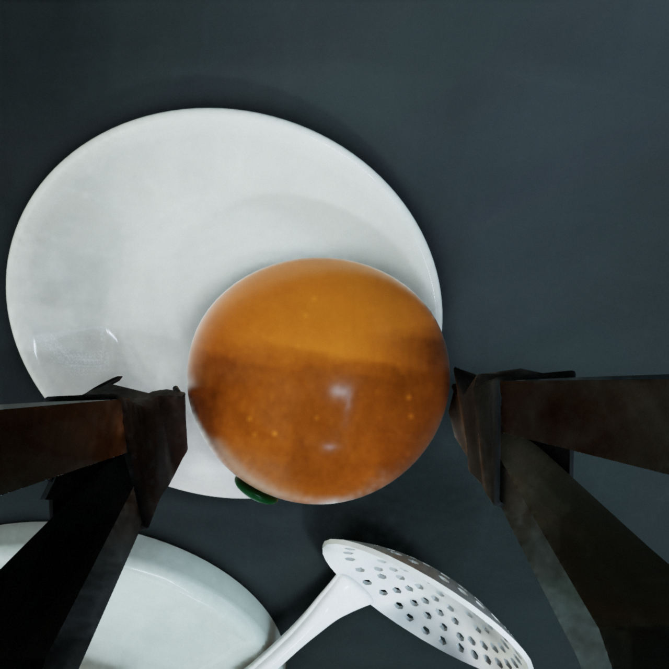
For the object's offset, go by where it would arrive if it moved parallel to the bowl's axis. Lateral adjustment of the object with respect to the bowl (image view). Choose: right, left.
Left

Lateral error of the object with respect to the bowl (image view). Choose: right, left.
Right

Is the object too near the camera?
No

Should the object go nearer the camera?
Yes
